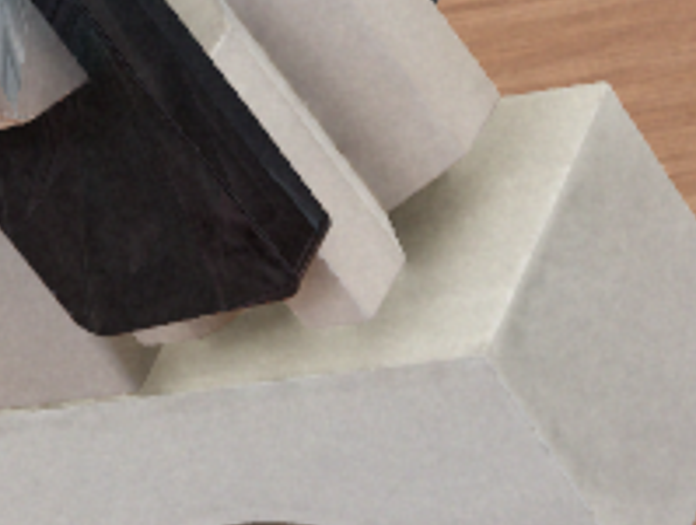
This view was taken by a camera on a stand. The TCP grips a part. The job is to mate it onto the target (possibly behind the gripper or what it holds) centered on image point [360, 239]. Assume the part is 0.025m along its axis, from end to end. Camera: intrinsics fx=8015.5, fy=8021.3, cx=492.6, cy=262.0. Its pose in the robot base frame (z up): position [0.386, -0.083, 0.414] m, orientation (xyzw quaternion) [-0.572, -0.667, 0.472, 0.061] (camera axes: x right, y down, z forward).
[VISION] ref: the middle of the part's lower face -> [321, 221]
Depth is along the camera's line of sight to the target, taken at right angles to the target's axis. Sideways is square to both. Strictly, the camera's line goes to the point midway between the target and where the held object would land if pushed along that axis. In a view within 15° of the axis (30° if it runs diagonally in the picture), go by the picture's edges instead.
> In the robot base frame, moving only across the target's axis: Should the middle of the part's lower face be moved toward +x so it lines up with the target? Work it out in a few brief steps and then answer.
Move to the right ≈ 1.7 mm, along [-0.68, 0.73, 0.00]
Move away from the viewer ≈ 2.4 mm, along [-0.73, -0.68, 0.00]
x: 1.7 × -0.68 + 2.4 × -0.73 = -2.9 mm
Final answer: no
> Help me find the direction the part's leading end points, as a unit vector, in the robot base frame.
[-0.01, 0.07, -1.00]
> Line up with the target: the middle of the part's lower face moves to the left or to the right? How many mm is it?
right, 1.7 mm
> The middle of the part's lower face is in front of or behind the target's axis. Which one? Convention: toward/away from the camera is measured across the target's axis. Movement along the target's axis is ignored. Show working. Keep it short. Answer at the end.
Leading end at [321, 221], target at [360, 239]
Gap along the axis ≈ 4.8 mm
Pushed straight on, it lands at [351, 265]
Its miss has a component of 16.8 px toward the viewer
Scale that way ≈ 7.08 px/mm
Offset = 16.8 / 7.08 = 2.4 mm
Final answer: in front
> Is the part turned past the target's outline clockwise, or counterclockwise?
clockwise
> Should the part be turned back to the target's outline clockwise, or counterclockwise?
counterclockwise
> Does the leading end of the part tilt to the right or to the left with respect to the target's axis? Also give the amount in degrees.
right, 3°
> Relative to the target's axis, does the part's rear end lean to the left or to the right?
left
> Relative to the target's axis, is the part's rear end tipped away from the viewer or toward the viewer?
away
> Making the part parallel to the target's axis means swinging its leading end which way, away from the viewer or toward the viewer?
away
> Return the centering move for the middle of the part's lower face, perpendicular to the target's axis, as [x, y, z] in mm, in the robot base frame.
[-2.9, -0.3, 0.0]
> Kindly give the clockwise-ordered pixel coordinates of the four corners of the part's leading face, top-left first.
[272, 122], [506, 93], [372, 325], [137, 349]
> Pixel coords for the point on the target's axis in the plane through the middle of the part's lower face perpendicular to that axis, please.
[331, 194]
